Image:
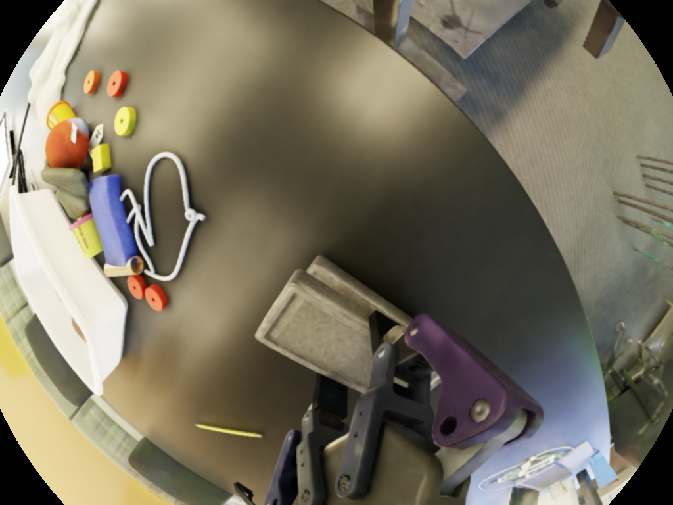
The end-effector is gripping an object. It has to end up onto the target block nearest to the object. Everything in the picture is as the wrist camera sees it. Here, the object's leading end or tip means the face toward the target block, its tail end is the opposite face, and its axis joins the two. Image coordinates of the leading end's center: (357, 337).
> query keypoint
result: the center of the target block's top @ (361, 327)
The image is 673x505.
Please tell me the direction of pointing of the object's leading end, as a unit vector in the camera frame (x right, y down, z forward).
[0.02, -0.32, 0.95]
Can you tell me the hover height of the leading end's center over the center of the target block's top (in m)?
0.025
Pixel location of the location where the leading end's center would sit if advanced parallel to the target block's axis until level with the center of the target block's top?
(360, 317)
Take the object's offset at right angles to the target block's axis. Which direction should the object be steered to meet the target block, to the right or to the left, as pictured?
It should be steered to the right.
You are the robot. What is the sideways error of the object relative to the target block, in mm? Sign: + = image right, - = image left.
-2 mm
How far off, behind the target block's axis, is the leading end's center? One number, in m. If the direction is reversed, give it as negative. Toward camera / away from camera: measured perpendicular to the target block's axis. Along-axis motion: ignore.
-0.010
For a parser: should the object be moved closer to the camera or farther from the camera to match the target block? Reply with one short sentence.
It should be moved farther from the camera.
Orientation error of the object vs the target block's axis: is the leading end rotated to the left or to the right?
Left
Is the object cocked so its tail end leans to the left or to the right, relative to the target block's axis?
Right
